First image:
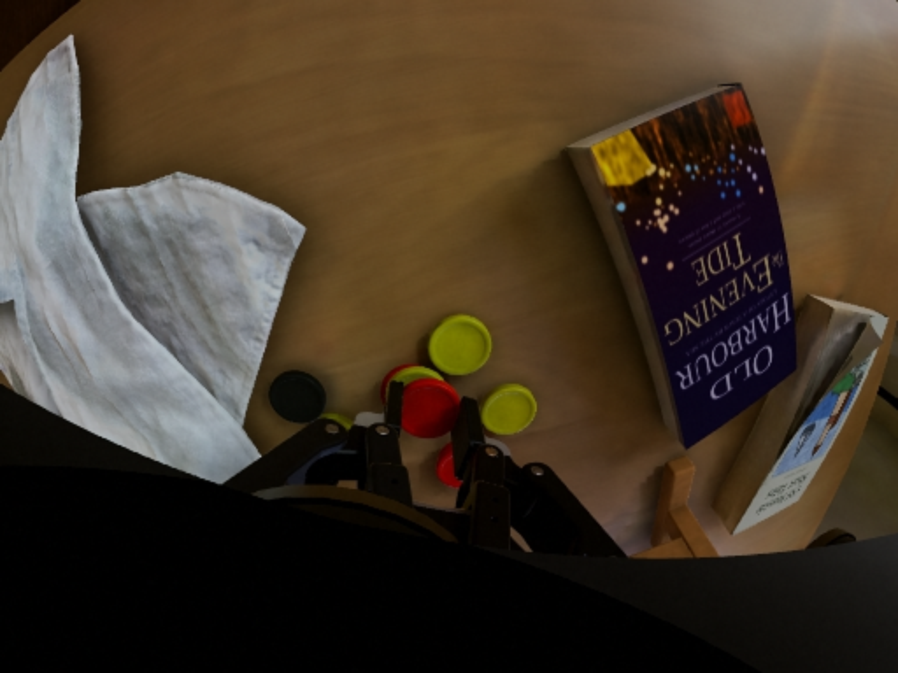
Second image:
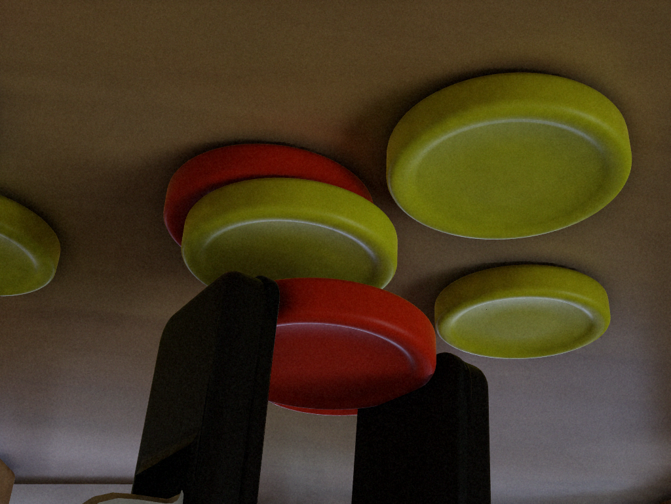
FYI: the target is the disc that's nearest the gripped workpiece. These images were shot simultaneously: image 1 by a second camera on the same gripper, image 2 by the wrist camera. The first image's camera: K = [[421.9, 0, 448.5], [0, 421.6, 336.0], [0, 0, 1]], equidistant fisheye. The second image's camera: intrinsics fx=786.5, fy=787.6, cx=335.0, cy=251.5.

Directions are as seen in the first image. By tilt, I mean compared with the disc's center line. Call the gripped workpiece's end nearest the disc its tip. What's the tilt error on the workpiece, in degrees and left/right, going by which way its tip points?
2° right
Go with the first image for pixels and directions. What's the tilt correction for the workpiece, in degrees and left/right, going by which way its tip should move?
2° left
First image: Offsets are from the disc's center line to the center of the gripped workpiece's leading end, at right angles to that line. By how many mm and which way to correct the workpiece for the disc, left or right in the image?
5.1 mm left
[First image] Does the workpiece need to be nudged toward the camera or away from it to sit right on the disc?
Away from it
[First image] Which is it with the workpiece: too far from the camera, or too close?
Too close to the camera, 1.8 mm.
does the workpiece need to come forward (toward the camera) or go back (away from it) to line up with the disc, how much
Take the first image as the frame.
back, 1.8 mm
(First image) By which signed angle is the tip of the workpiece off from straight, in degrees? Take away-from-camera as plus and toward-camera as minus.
+3°
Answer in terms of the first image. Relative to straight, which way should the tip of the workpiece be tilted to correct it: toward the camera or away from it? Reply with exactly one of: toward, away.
toward
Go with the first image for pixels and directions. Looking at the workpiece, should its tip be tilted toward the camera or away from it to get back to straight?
toward
